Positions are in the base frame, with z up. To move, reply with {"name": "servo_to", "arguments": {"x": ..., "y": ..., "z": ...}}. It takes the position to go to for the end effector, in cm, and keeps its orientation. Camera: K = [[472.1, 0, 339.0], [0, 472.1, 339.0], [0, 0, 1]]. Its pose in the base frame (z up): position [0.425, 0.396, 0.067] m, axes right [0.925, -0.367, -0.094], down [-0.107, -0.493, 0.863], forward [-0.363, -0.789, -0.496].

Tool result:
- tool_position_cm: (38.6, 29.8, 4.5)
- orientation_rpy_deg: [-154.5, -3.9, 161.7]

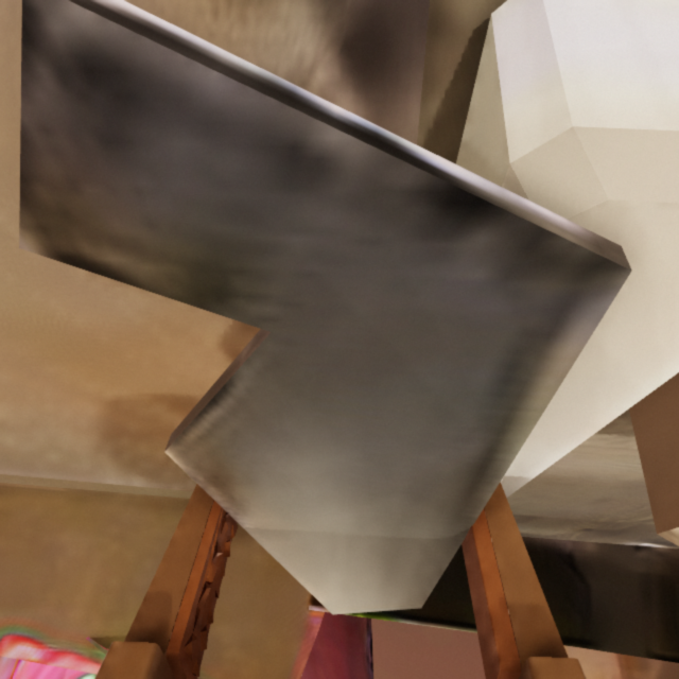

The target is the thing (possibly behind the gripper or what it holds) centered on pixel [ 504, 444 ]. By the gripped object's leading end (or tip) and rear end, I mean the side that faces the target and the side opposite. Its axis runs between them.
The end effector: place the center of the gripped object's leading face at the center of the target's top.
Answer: {"name": "servo_to", "arguments": {"x": 42.2, "y": 30.0, "z": 2.9}}
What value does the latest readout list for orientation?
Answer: [-154.5, -3.9, 161.7]
